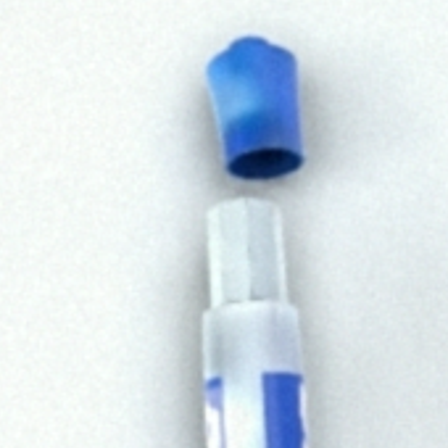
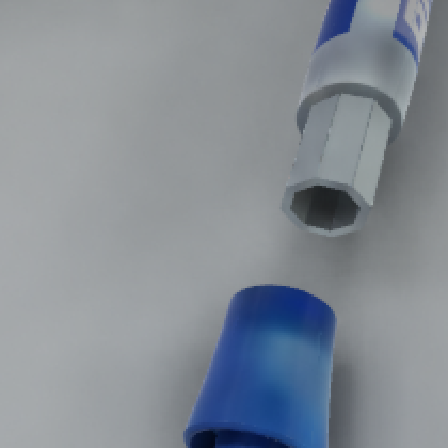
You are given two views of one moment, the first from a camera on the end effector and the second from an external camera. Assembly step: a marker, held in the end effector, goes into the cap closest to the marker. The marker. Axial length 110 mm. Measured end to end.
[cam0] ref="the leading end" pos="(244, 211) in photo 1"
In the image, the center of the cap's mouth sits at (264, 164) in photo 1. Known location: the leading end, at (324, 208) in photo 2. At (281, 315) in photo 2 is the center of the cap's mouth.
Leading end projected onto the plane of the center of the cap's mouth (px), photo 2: (310, 280)
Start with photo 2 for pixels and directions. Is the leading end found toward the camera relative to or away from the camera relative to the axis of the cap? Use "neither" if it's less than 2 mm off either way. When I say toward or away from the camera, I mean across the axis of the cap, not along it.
Toward
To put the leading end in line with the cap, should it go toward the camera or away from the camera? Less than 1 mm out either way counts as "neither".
Away
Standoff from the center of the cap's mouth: 13.4 mm
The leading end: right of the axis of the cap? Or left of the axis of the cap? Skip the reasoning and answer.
Right
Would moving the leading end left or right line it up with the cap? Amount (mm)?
3.0 mm left
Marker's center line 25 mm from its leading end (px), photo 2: (354, 96)
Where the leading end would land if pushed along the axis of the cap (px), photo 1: (236, 146)
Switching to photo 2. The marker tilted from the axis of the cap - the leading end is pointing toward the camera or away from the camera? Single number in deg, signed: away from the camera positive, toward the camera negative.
0.4
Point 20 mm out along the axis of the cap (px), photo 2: (301, 216)
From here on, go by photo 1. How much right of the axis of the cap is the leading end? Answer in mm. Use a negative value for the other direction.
-4.9
